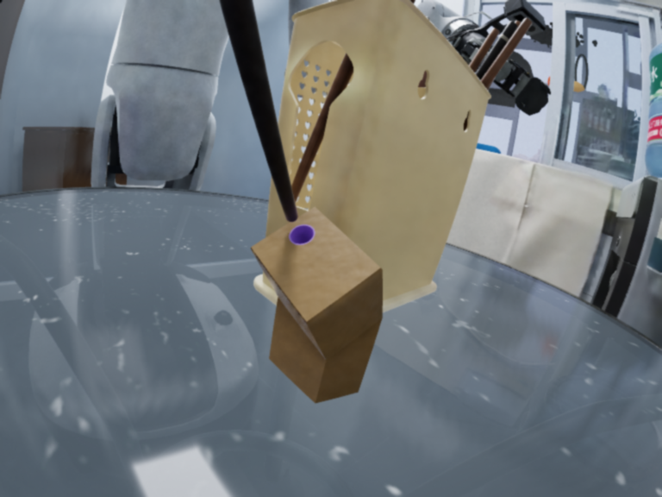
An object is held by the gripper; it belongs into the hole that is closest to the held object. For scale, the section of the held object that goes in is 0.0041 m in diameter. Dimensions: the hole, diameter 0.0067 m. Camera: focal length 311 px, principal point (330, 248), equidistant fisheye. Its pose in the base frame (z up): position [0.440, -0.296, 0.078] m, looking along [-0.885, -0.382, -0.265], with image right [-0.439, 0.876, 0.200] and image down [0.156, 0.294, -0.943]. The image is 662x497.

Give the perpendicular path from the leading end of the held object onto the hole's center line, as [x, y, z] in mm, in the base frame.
[1.8, 4.1, -1.6]

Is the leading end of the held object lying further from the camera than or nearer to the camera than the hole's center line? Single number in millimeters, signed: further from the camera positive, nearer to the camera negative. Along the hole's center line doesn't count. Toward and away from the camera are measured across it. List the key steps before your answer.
Leading end at (292, 218), hole at (301, 234)
Gap along the axis ≈ 2.7 mm
Pushed straight in, it lands at (294, 224)
Its miss has a component of 11.8 px further from the camera
Scale that way ≈ 2.53 px/mm
Offset = 11.8 / 2.53 = 4.7 mm
Answer: 4.7

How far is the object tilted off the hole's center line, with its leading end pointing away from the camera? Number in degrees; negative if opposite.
8

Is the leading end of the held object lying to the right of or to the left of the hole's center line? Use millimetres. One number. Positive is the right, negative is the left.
-1.1

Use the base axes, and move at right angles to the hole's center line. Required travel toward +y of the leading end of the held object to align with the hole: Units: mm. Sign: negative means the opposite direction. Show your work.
Move to the right ≈ 1.1 mm, along [-0.53, 0.70, 0.47]
Move further from the camera ≈ -4.7 mm, along [-0.52, -0.71, 0.46]
y: 1.1 × 0.7 + -4.7 × -0.71 = 4.1 mm
Answer: 4.1

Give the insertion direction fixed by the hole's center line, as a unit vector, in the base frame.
[-0.66, 0.00, -0.75]

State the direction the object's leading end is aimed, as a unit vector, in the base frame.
[-0.71, -0.12, -0.69]

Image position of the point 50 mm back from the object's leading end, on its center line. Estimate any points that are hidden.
(248, 52)

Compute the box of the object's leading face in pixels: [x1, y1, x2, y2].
[286, 213, 298, 223]

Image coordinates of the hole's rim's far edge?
(299, 226)

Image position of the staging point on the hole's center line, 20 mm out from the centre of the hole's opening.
(284, 180)

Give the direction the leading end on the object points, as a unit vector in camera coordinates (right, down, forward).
[0.06, 0.51, 0.86]
